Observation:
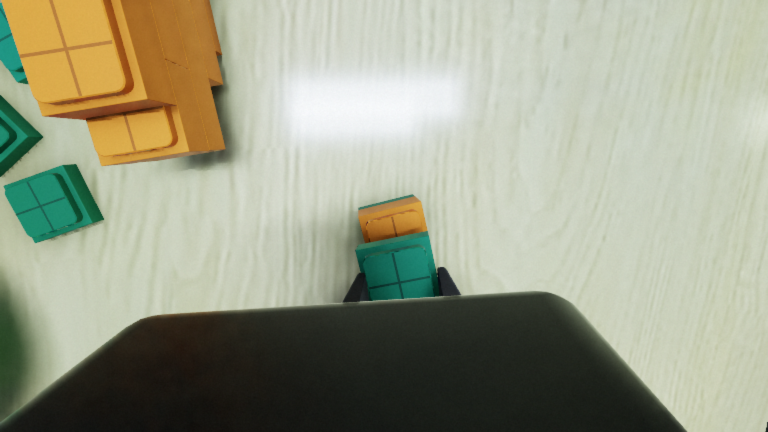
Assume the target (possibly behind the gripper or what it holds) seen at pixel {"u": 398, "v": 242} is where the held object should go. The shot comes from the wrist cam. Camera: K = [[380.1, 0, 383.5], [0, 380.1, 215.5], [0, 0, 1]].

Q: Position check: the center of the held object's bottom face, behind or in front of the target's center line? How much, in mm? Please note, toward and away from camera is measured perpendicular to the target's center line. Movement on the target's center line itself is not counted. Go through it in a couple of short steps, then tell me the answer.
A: Leading end at (400, 271), target at (398, 242)
Gap along the axis ≈ 15.0 mm
Pushed straight on, it lands at (396, 261)
Its miss has a component of 17.6 px away from the viewer
Scale that way ≈ 1.98 px/mm
Offset = 17.6 / 1.98 = 8.9 mm
Answer: 8.9 mm behind

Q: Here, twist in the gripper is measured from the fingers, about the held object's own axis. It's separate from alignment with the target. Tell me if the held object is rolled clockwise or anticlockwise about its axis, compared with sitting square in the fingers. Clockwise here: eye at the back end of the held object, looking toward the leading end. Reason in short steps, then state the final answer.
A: Across its leading end, its midline runs from (365, 278) to (434, 264)
Square in the fingers, that would run from (365, 273) to (435, 269)
So it's rolled about 7° anticlockwise
Answer: Anticlockwise

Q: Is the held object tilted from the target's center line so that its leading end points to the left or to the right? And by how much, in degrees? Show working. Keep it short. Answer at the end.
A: Leading end at (400, 271)
10 mm back along its center line: (399, 279)
If it were straight, that would be at (402, 279)
The difference has a component of 2.8 px to the left
At about 2.36 px/mm, that's 2.8 / 2.36 = 1.2 mm
Its back end leans asin(1.2 / 10) = 7° that way, so its leading end points to the right
Answer: 7 degrees right

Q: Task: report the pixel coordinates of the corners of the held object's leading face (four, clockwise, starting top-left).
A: (357, 244), (427, 230), (441, 297), (373, 310)

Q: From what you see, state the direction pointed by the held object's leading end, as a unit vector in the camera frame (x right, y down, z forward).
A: [0.06, -0.18, 0.98]
